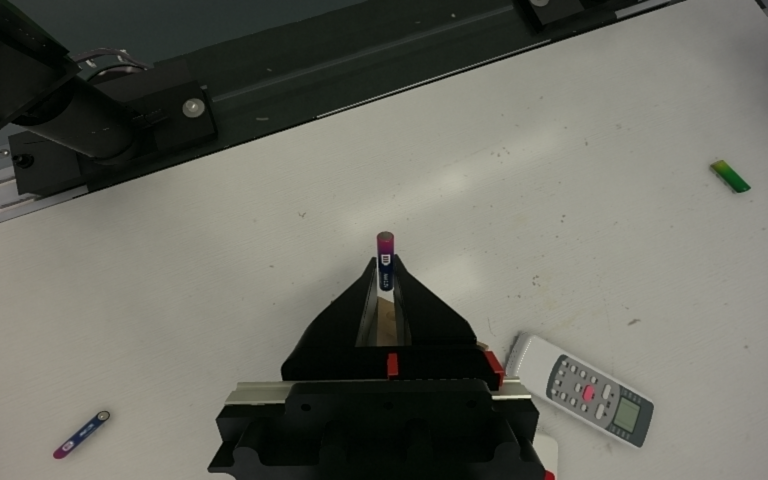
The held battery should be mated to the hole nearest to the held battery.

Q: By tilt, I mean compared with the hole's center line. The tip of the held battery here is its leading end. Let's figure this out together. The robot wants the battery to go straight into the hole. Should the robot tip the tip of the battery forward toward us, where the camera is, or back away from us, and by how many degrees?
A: Forward toward us, 26 degrees.
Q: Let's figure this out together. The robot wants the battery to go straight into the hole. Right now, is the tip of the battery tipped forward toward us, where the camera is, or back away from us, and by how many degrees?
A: Back away from us, 26 degrees.
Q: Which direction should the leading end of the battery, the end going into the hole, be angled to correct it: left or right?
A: left
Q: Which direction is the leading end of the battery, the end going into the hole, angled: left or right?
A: right
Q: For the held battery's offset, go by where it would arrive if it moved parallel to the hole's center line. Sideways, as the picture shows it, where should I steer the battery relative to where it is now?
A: Further right
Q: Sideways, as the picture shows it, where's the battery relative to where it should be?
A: Too far left
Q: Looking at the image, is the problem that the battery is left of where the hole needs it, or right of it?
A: It's left of it.
